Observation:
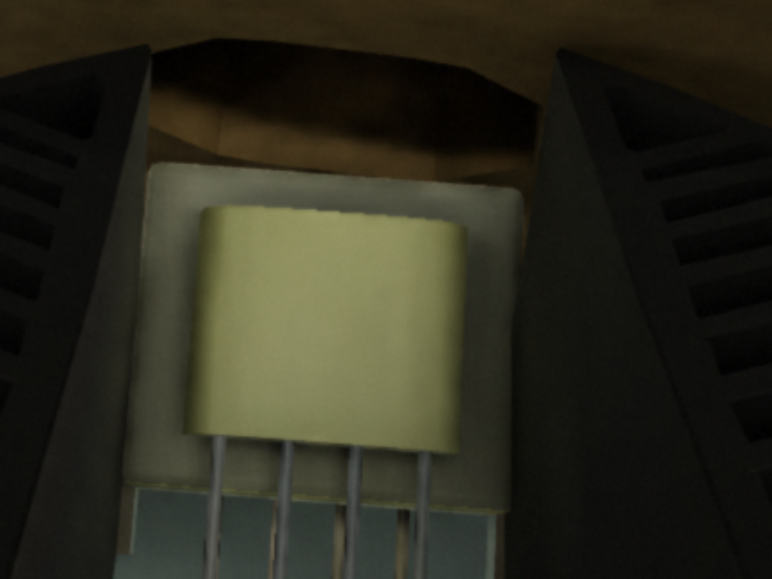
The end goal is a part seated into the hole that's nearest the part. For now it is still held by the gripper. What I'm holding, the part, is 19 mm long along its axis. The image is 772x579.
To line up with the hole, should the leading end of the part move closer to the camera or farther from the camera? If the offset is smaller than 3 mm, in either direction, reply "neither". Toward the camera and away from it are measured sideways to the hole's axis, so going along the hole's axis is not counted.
neither
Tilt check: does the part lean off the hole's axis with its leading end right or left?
Left
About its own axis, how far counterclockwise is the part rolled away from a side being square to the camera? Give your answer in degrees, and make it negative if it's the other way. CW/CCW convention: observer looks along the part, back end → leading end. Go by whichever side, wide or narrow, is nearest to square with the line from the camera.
-2
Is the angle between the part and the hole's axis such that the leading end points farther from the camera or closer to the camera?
Closer
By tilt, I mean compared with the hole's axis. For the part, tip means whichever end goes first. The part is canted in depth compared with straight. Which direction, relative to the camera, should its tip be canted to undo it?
Away from the camera
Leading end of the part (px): [333, 184]
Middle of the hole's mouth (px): [333, 114]
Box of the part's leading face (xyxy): [148, 158, 526, 208]
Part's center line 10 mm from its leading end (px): [320, 398]
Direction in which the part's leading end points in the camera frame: [0.07, -0.95, 0.30]
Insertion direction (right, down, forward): [0.12, -0.88, 0.45]
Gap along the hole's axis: 3.5 mm
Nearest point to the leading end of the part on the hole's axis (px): [325, 182]
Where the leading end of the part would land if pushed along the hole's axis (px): [340, 116]
